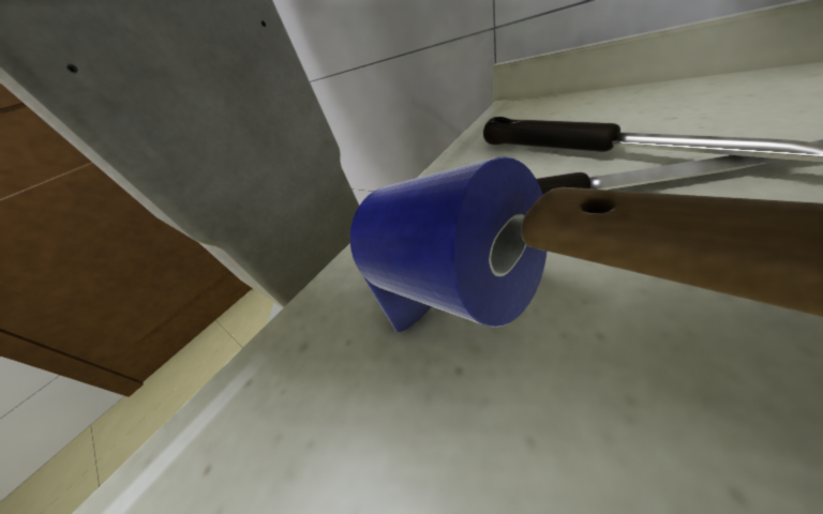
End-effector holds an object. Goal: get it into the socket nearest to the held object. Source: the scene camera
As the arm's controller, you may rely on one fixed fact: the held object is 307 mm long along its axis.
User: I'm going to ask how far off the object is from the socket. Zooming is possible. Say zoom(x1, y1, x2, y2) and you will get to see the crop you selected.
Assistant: zoom(363, 40, 823, 500)
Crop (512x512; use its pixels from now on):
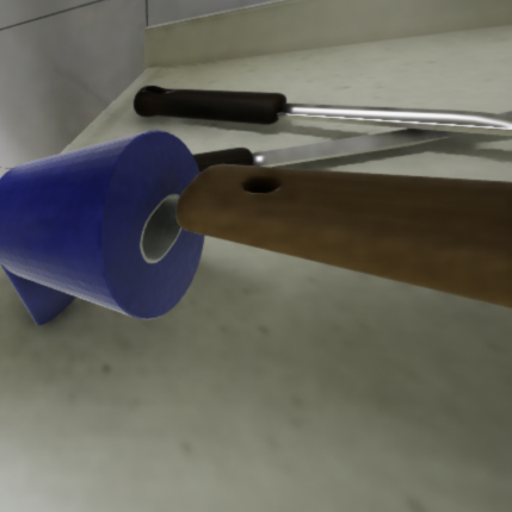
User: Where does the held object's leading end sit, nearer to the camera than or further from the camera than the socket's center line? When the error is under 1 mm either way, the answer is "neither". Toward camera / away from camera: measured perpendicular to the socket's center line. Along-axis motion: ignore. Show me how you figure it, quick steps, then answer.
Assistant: Leading end at [186, 194], socket at [164, 227]
Gap along the axis ≈ 7.3 mm
Pushed straight in, it lands at [159, 195]
Its miss has a component of 5.8 px nearer to the camera
Scale that way ≈ 2.01 px/mm
Offset = 5.8 / 2.01 = 2.9 mm
=> nearer
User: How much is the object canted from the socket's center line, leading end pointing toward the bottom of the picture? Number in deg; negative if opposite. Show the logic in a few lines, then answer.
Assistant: Leading end at [186, 194]
30 mm back along its center line: [363, 219]
If it were straight, that would be at [371, 185]
The difference has a component of 34.4 px toward the bottom of the picture
At about 6.13 px/mm, that's 34.4 / 6.13 = 5.6 mm
Its rear end leans asin(5.6 / 30) = 11° that way, so its leading end points toward the top of the picture
=> -11
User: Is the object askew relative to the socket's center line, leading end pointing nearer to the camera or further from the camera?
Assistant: nearer
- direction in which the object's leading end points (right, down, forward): [-0.65, -0.27, 0.71]
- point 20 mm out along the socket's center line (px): [248, 232]
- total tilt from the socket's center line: 11°
